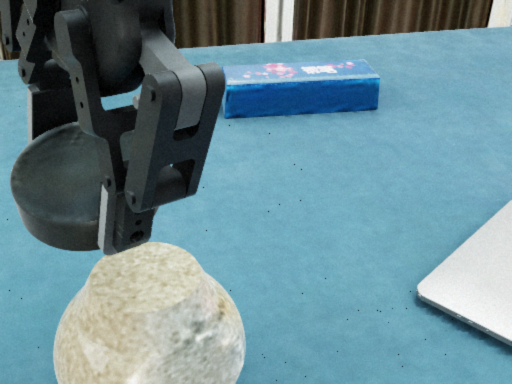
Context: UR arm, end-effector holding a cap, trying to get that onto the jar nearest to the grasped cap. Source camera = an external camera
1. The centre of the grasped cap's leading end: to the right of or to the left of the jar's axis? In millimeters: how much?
21 mm left

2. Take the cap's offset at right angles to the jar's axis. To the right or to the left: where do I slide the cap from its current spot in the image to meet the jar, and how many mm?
To the right, 21 mm

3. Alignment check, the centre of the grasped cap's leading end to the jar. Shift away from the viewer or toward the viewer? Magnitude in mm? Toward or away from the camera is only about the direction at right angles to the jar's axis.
12 mm toward

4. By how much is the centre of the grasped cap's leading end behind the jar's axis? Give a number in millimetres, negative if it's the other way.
12

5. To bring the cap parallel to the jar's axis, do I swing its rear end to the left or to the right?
Right

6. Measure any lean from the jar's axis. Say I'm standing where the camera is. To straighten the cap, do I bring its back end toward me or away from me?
Away

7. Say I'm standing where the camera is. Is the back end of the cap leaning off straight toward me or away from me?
Toward
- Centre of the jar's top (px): (145, 274)
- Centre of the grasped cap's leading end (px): (91, 196)
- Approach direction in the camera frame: [-0.02, 0.84, 0.54]
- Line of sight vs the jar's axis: 50.9 degrees
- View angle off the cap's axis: 43.5 degrees
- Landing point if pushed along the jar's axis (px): (100, 264)
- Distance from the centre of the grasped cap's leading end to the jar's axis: 25 mm
